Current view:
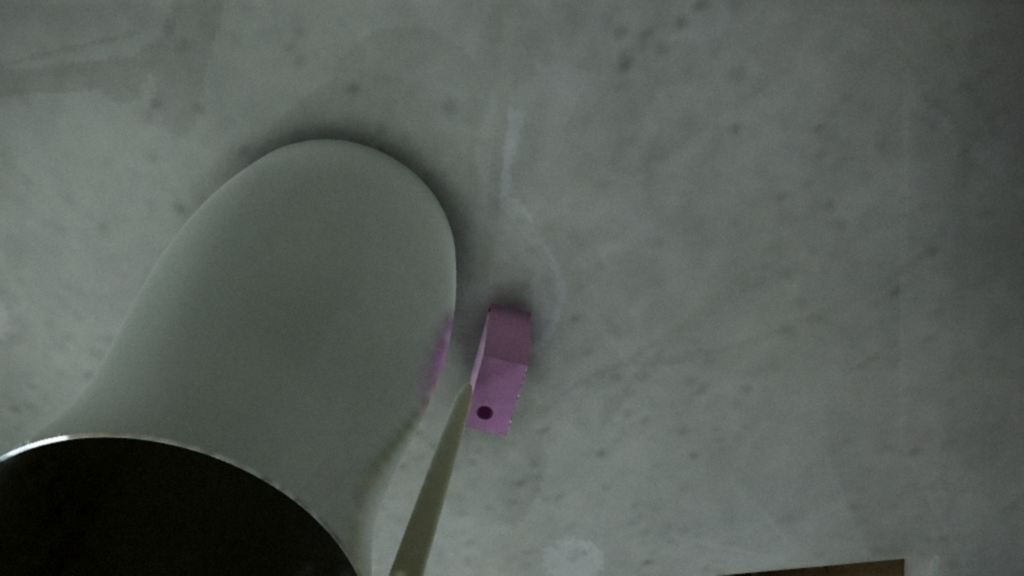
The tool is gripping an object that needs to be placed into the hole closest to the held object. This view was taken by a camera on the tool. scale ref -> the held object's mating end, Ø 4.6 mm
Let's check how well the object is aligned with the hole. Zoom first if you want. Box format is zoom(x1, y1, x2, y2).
zoom(410, 310, 560, 460)
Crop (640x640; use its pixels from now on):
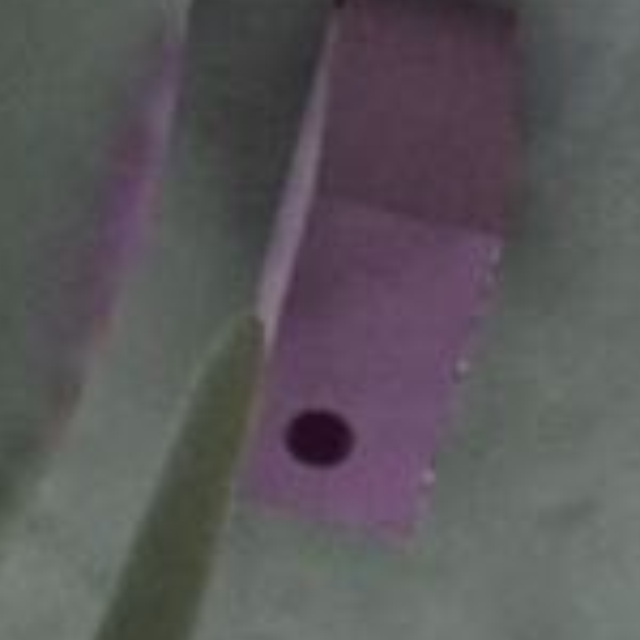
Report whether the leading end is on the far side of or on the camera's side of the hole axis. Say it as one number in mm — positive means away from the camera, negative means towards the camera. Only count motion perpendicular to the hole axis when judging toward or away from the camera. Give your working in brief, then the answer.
Leading end at x=248, y=325, hole at x=319, y=438
Gap along the axis ≈ 1.9 mm
Pushed straight in, it lands at x=250, y=312
Its miss has a component of 115.7 px towards the camera
Scale that way ≈ 10.89 px/mm
Offset = 115.7 / 10.89 = 10.6 mm
=> -10.6
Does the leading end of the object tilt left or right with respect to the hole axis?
right
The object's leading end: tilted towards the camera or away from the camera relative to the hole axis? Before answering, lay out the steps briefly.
If it were straight, the object would be seen about 34° from end-on
It's seen about 17° from end-on
Its tail end leans 34 - 17 = 17° towards the camera, so its leading end points away from the camera
=> away
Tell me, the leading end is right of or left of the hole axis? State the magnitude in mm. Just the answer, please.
left, 6.6 mm
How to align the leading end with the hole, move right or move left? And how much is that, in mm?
right, 6.6 mm
